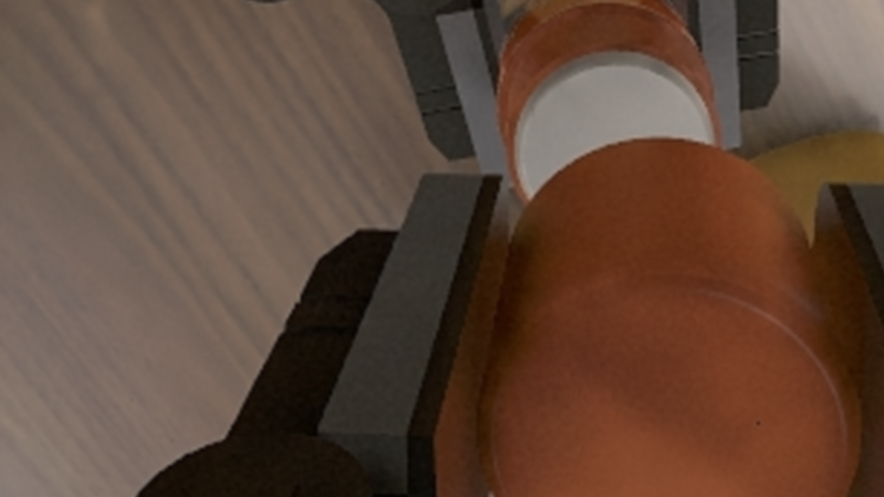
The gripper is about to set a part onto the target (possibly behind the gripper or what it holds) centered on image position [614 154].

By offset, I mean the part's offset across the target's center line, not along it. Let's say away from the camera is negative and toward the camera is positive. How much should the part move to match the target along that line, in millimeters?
+2 mm

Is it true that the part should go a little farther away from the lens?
No

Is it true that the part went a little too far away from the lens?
Yes

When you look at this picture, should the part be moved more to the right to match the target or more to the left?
left

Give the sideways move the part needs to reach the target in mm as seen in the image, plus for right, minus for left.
-2 mm

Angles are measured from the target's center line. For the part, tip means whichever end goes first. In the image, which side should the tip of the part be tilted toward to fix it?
Left

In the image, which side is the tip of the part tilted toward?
Right
